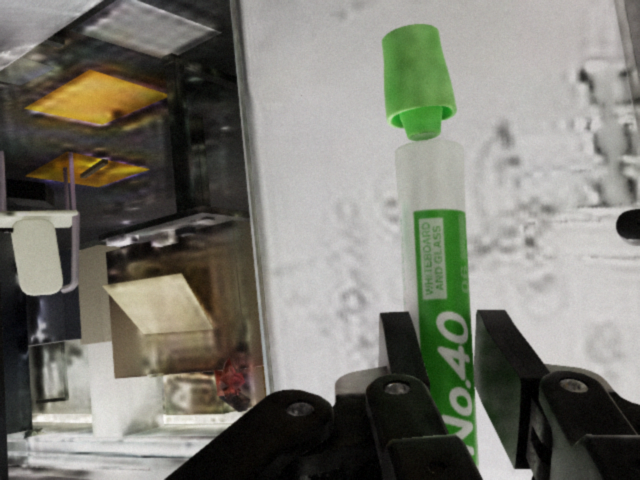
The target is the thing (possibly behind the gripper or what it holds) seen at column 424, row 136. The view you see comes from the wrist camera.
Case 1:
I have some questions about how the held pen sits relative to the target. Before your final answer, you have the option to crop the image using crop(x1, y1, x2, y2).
crop(350, 100, 530, 280)
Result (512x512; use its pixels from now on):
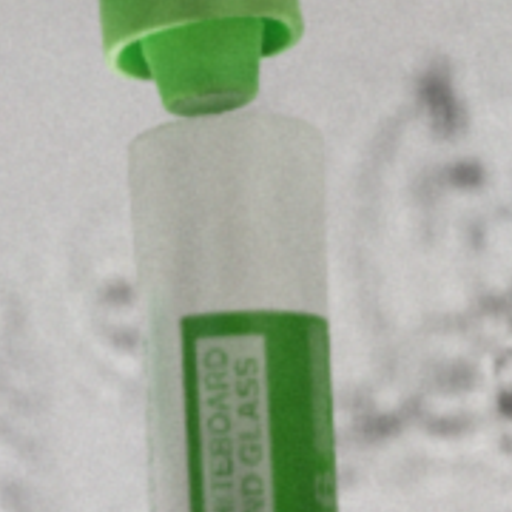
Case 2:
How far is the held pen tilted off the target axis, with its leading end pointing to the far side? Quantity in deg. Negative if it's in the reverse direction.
2
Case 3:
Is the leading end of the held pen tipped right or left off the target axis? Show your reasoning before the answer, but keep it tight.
Leading end at (223, 139)
30 mm back along its center line: (239, 453)
If it were straight, that would be at (267, 452)
The difference has a component of 27.7 px left
At about 11.0 px/mm, that's 27.7 / 11.0 = 2.5 mm
Its rear end leans asin(2.5 / 30) = 5° that way, so its leading end points right
Answer: Right
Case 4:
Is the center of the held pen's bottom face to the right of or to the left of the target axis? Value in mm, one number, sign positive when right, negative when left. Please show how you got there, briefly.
Leading end at (223, 139), target at (211, 104)
Gap along the axis ≈ 2.8 mm
Pushed straight on, it lands at (219, 110)
Its miss has a component of 7.5 px right
Scale that way ≈ 10.8 px/mm
Offset = 7.5 / 10.8 = 0.7 mm
Answer: 0.7
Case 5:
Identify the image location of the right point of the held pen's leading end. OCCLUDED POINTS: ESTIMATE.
(323, 131)
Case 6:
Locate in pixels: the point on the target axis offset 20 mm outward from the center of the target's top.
(240, 313)
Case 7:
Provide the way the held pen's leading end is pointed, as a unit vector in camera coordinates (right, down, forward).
[-0.02, -0.99, 0.15]
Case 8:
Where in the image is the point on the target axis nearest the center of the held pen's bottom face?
(215, 133)
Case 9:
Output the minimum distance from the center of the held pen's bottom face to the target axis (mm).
2.8
